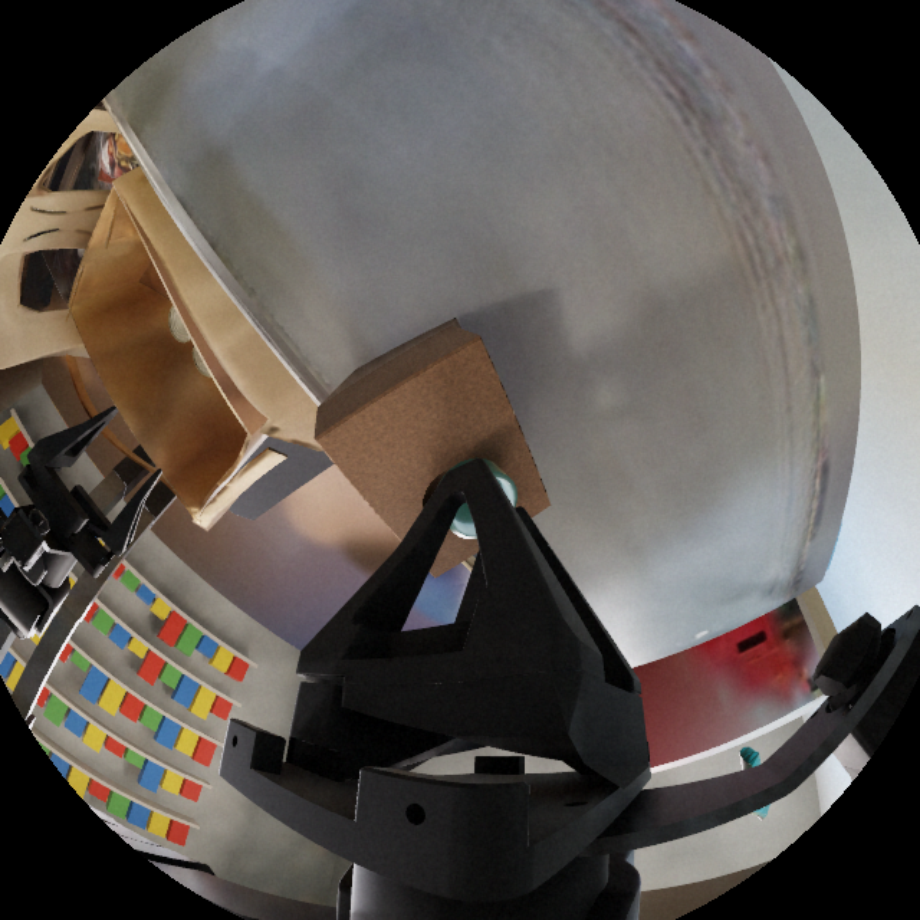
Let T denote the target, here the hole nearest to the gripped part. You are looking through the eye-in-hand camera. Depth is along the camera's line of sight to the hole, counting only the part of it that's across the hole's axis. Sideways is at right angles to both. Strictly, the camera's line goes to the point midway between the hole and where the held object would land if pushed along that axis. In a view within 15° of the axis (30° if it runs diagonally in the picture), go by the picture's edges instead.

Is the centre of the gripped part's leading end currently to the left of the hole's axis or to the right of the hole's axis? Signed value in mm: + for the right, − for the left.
4.7
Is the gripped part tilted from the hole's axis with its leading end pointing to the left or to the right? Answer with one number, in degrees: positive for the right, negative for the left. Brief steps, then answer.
Leading end at (470, 491)
10 mm back along its center line: (482, 505)
If it were straight, that would be at (480, 506)
The difference has a component of 1.8 px to the right
At about 2.82 px/mm, that's 1.8 / 2.82 = 0.6 mm
Its back end leans asin(0.6 / 10) = 3° that way, so its leading end points to the left
Answer: -3
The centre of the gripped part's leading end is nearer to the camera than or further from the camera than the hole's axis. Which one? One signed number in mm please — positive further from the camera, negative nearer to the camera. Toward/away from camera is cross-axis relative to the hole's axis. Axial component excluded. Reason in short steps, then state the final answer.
Leading end at (470, 491), hole at (460, 498)
Gap along the axis ≈ 2.7 mm
Pushed straight in, it lands at (468, 488)
Its miss has a component of 4.5 px nearer to the camera
Scale that way ≈ 2.01 px/mm
Offset = 4.5 / 2.01 = 2.2 mm
Answer: -2.2
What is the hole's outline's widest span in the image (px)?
77
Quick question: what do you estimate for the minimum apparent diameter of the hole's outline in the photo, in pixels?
59
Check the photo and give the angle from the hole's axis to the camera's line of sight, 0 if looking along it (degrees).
40
